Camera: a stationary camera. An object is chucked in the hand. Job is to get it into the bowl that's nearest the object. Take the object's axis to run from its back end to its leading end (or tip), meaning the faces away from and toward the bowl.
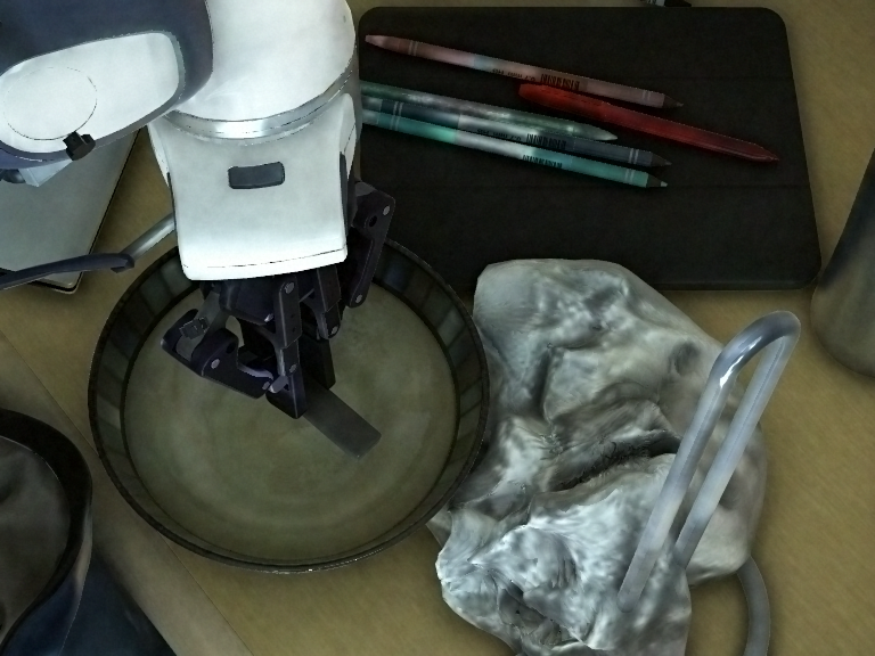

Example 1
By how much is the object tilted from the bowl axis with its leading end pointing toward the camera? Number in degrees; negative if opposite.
0

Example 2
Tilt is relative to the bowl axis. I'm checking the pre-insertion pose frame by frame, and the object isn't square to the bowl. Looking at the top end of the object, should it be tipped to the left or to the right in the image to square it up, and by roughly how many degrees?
To the left, about 5°

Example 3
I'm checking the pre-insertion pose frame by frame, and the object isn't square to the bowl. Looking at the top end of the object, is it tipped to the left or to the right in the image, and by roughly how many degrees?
To the right, about 5°

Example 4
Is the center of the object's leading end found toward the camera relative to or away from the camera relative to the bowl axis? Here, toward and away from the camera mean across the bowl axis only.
toward

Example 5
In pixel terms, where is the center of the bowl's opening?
x=289, y=383

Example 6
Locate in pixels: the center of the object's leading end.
x=315, y=405

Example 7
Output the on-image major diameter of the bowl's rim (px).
388 px

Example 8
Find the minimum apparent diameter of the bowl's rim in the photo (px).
343 px

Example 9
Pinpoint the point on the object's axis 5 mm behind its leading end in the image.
x=316, y=401

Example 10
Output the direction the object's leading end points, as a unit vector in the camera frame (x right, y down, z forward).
[-0.14, 0.49, 0.86]

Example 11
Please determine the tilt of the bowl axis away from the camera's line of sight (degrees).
27 deg

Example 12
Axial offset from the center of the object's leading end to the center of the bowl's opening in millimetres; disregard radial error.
8.3 mm

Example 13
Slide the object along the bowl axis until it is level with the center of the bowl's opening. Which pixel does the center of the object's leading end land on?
x=315, y=413
